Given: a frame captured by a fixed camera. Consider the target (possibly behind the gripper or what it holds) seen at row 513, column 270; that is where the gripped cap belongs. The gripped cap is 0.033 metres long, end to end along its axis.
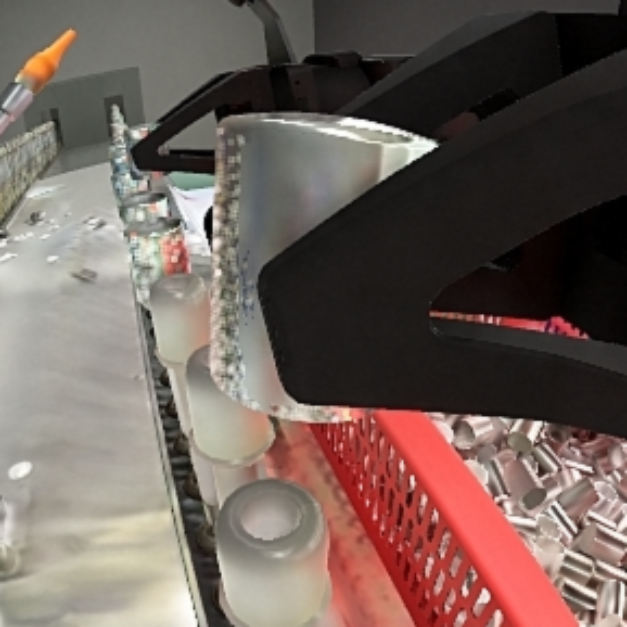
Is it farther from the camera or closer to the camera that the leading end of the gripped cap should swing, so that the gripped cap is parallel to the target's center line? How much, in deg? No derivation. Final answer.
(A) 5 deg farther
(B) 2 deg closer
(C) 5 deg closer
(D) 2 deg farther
A
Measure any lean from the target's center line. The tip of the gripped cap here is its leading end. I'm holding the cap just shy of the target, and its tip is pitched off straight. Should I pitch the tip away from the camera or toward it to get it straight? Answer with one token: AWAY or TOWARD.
AWAY
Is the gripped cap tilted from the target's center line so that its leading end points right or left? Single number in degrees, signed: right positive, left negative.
-6
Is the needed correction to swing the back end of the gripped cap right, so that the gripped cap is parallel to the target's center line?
no
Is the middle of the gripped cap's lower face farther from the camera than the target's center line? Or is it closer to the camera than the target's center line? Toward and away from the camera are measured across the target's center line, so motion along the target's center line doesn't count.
farther
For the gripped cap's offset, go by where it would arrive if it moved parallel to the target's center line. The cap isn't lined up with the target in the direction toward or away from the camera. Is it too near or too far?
Too far
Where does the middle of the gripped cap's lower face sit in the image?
(303,368)
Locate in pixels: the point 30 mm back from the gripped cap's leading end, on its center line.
(330,142)
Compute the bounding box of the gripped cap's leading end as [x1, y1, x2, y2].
[209, 329, 395, 422]
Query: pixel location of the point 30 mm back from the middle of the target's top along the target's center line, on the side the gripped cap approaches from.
(264,365)
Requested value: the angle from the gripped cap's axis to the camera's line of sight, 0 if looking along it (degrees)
62 deg
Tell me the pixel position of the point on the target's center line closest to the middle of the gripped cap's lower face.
(265,382)
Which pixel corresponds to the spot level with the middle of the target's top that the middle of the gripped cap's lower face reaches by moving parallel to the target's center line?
(300,498)
